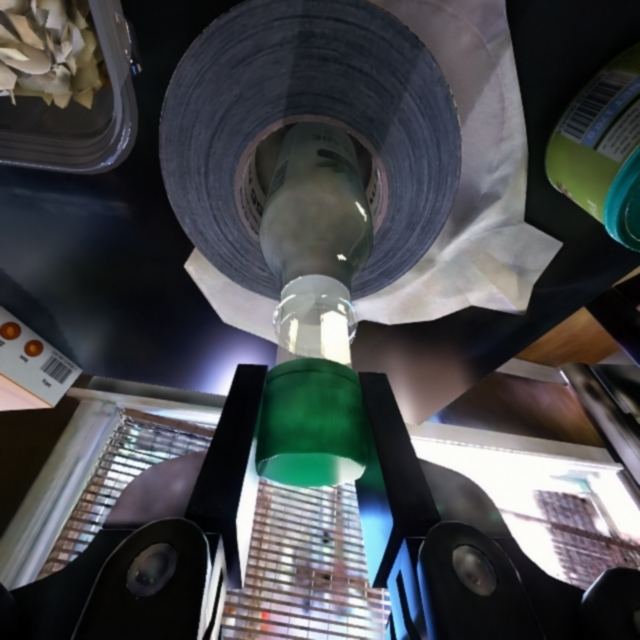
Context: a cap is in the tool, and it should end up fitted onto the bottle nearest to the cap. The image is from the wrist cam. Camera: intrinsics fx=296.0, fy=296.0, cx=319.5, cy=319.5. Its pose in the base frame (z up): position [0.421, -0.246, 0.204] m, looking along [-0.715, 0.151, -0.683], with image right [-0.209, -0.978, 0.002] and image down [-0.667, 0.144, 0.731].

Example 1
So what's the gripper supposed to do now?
It's lined up and straight, so slide it straight on.
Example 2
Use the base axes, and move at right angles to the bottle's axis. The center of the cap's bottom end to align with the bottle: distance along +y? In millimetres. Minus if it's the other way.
-0.8
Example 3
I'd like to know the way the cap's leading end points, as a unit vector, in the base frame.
[-0.01, 0.00, -1.00]
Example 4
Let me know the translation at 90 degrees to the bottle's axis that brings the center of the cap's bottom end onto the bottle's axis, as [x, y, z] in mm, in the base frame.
[0.6, -0.8, 0.0]
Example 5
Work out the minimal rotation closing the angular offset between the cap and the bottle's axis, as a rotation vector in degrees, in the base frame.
[0, -1, 0]
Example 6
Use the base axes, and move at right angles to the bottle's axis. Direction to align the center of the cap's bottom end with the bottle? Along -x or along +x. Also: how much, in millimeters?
0.6 mm +x
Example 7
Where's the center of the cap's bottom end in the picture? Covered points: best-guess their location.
(312, 386)
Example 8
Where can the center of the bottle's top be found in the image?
(314, 380)
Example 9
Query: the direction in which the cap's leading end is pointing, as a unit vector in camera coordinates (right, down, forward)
[0.00, -0.72, 0.69]
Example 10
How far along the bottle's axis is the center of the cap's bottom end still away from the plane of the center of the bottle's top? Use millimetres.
1.3 mm
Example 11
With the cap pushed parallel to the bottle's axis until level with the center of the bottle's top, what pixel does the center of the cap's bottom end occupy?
(312, 381)
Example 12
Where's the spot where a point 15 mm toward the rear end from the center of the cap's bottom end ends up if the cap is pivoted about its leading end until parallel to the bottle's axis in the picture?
(310, 445)
